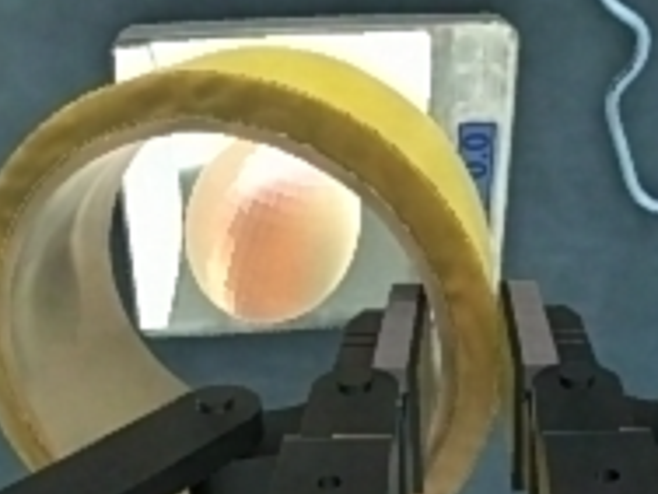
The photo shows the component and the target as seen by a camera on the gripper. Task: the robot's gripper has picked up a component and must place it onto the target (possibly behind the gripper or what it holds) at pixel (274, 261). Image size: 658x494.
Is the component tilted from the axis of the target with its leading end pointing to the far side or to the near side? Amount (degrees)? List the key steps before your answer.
Leading end at [270, 264]
50 mm back along its center line: [214, 356]
If it were straight, that would be at [277, 392]
The difference has a component of 33.4 px to the near side
At about 4.52 px/mm, that's 33.4 / 4.52 = 7.4 mm
Its rear end leans asin(7.4 / 50) = 9° that way, so its leading end points to the far side
=> Far side, 9 degrees
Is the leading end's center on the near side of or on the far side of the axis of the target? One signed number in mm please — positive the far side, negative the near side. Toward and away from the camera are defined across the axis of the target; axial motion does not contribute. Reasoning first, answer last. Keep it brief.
Leading end at [270, 264], target at [274, 261]
Gap along the axis ≈ 22.8 mm
Pushed straight on, it lands at [269, 223]
Its miss has a component of 38.6 px to the near side
Scale that way ≈ 3.47 px/mm
Offset = 38.6 / 3.47 = 11.1 mm
=> -11.1
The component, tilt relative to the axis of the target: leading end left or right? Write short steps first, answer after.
Leading end at [270, 264]
50 mm back along its center line: [214, 356]
If it were straight, that would be at [277, 392]
The difference has a component of 59.8 px left
At about 5.48 px/mm, that's 59.8 / 5.48 = 10.9 mm
Its rear end leans asin(10.9 / 50) = 13° that way, so its leading end points right
=> Right
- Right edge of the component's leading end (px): [491, 271]
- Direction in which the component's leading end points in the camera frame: [0.00, -0.23, 0.97]
